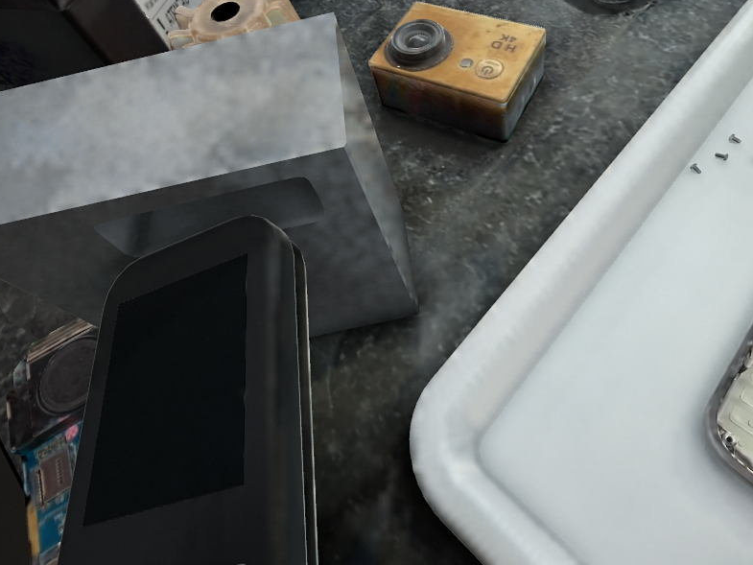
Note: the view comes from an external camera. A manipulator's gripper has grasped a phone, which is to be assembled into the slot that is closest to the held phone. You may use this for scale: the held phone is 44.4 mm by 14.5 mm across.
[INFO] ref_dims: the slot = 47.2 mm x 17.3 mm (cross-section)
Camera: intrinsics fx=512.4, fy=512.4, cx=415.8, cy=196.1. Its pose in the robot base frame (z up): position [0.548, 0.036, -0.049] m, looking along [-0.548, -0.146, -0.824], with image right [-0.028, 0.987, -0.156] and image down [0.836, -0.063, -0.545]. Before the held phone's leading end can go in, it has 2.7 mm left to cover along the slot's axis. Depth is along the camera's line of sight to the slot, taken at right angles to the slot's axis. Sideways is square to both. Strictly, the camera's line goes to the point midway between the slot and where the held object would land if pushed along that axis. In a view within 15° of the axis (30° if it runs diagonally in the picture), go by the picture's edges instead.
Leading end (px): (208, 247)
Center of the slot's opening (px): (214, 220)
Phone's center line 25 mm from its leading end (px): (200, 358)
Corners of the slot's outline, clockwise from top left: (84, 224), (306, 174), (331, 218), (136, 261)
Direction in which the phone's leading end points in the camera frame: [-0.17, -0.81, 0.56]
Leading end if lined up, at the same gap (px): (213, 231)
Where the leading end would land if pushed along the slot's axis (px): (209, 237)
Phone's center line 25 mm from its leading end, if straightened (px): (198, 358)
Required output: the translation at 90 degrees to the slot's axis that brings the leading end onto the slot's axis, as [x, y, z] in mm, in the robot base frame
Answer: [-0.7, 4.0, 5.8]
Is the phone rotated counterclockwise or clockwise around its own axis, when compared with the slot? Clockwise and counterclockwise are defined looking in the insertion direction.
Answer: Counterclockwise
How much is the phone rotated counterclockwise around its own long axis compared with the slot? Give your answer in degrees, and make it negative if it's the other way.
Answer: 13
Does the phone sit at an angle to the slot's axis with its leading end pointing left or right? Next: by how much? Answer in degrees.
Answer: 1° left
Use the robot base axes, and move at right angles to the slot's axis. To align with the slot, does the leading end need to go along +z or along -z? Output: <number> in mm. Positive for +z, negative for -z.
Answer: 5.8
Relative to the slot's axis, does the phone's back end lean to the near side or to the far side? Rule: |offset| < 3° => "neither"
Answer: neither
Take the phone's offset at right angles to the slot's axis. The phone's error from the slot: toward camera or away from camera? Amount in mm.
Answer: Away from camera, 7.0 mm.
